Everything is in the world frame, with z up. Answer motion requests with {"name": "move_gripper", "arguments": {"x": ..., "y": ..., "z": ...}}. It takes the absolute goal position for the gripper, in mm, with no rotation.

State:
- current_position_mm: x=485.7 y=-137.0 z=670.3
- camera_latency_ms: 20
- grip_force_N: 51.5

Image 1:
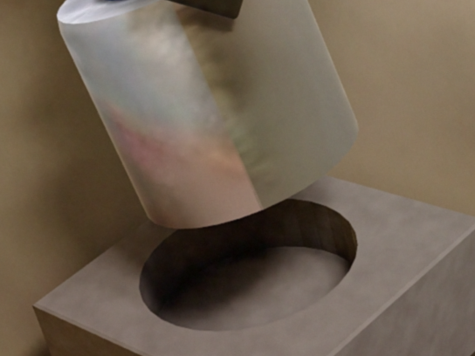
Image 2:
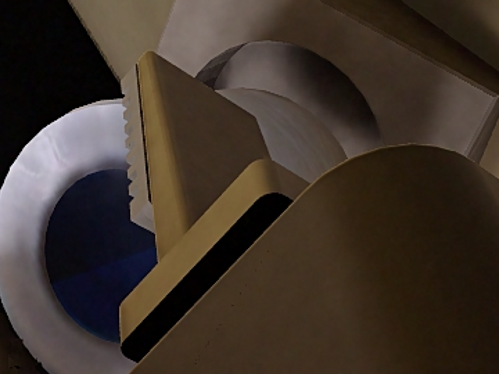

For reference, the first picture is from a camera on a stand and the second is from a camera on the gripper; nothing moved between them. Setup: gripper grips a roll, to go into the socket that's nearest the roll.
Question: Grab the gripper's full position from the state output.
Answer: x=485.7 y=-137.0 z=670.3
